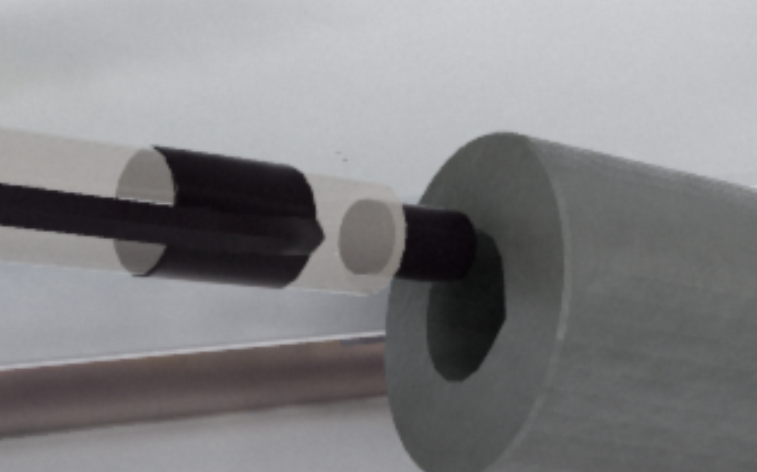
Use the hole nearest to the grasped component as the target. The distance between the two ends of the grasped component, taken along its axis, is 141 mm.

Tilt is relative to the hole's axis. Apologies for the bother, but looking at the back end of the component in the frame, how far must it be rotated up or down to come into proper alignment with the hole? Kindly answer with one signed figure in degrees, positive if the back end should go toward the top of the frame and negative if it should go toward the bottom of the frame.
+3°
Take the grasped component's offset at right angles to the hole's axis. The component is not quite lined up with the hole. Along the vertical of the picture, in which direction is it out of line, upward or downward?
Upward
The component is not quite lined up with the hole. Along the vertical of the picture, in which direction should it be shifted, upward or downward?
Downward
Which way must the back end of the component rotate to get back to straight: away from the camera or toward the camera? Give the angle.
Away from the camera, 11°
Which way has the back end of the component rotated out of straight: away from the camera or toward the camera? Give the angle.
Toward the camera, 11°
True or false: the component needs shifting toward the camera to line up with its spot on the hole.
True
